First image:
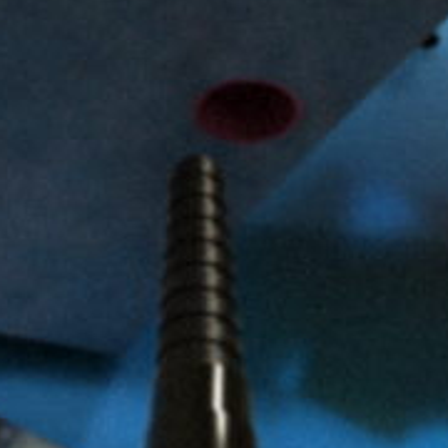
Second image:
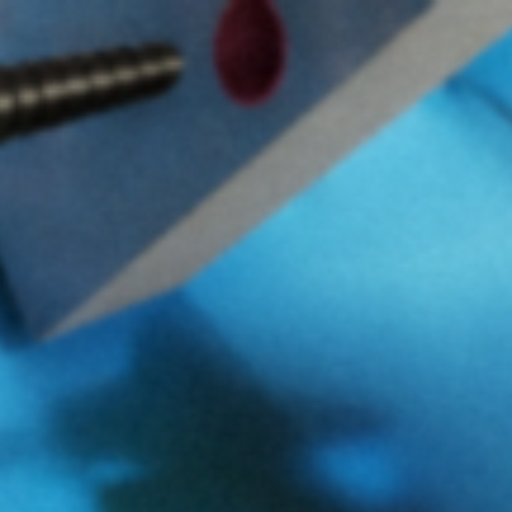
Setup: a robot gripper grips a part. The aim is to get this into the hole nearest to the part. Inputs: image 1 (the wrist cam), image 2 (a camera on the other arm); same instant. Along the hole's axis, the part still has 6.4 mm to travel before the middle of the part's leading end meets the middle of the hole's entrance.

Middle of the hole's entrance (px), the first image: (246, 112)
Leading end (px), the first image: (196, 168)
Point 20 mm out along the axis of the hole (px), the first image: (249, 237)
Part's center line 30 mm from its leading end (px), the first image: (199, 349)
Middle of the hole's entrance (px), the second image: (249, 50)
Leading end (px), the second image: (168, 66)
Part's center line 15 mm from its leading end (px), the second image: (77, 87)
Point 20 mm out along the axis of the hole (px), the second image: (115, 101)
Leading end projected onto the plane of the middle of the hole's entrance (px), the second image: (210, 50)
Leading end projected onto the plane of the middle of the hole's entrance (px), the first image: (196, 130)
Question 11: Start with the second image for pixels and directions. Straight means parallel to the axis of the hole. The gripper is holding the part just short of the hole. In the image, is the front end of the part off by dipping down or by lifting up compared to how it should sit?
down
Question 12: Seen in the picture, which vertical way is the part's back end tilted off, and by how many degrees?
Up, 6°
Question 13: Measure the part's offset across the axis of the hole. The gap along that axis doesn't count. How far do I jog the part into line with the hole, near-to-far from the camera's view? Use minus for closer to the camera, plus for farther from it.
-7 mm
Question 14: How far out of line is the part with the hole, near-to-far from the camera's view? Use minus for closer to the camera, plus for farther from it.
+7 mm
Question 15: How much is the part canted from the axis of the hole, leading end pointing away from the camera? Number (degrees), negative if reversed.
6
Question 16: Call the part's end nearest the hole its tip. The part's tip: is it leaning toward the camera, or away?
away
